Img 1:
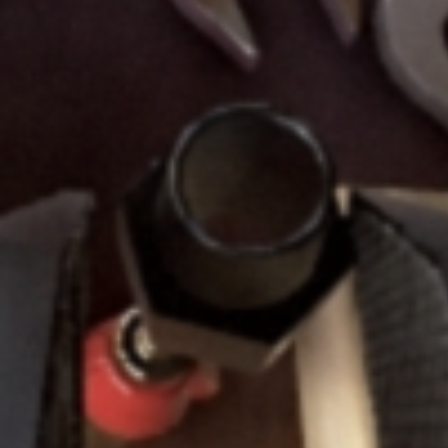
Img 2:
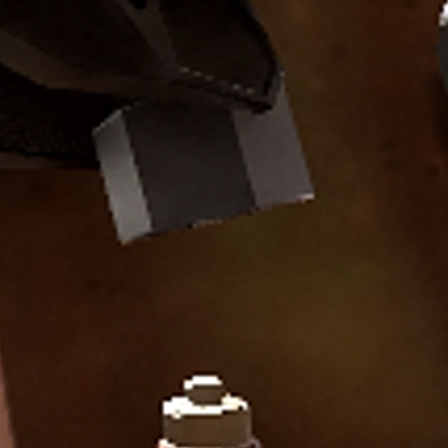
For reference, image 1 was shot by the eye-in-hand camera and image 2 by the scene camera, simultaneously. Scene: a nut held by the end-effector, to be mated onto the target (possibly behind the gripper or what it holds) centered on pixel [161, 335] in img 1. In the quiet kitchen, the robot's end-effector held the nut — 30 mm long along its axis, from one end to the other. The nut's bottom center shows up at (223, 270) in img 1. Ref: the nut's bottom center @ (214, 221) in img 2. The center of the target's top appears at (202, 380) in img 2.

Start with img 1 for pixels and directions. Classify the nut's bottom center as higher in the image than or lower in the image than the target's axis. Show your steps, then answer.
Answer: Bottom at (223, 270), target at (161, 335)
Gap along the axis ≈ 20.9 mm
Pushed straight on, it lands at (183, 324)
Its miss has a component of 11.5 px toward the top of the picture
Scale that way ≈ 7.31 px/mm
Offset = 11.5 / 7.31 = 1.6 mm
Answer: higher

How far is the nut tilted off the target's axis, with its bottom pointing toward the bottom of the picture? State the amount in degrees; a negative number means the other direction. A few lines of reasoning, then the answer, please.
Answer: Bottom at (223, 270)
30 mm back along its center line: (253, 177)
If it were straight, that would be at (308, 154)
The difference has a component of 23.8 px toward the bottom of the picture
At about 10.2 px/mm, that's 23.8 / 10.2 = 2.3 mm
Its top leans asin(2.3 / 30) = 4° that way, so its bottom points toward the top of the picture
Answer: -4

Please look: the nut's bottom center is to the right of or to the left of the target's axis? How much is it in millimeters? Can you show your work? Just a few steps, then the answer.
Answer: Bottom at (223, 270), target at (161, 335)
Gap along the axis ≈ 20.9 mm
Pushed straight on, it lands at (183, 324)
Its miss has a component of 23.4 px to the right
Scale that way ≈ 7.39 px/mm
Offset = 23.4 / 7.39 = 3.2 mm
Answer: 3.2 mm right

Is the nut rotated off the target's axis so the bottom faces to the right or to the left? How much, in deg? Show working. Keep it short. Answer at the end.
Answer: Bottom at (223, 270)
30 mm back along its center line: (253, 177)
If it were straight, that would be at (308, 154)
The difference has a component of 56.3 px to the left
At about 10.99 px/mm, that's 56.3 / 10.99 = 5.1 mm
Its top leans asin(5.1 / 30) = 10° that way, so its bottom points to the right
Answer: 10° right
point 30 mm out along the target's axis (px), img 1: (217, 253)
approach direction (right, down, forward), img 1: [-0.11, 0.45, 0.89]
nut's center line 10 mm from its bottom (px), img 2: (194, 146)
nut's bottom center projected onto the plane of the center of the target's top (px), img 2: (228, 382)
